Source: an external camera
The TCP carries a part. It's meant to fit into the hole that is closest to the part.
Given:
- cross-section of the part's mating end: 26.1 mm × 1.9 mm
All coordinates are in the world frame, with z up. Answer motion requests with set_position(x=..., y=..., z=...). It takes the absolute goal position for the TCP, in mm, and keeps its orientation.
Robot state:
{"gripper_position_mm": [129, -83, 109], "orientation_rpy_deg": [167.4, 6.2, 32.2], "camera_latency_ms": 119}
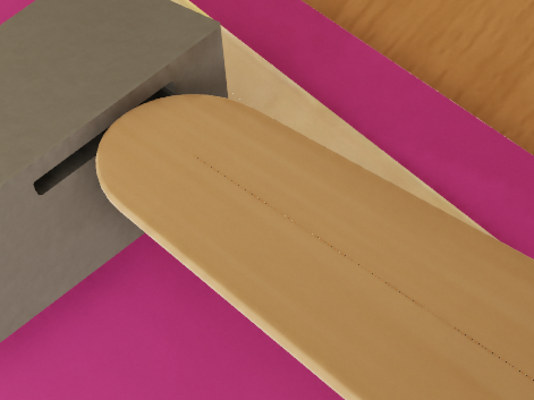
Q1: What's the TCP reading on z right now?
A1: 109 mm
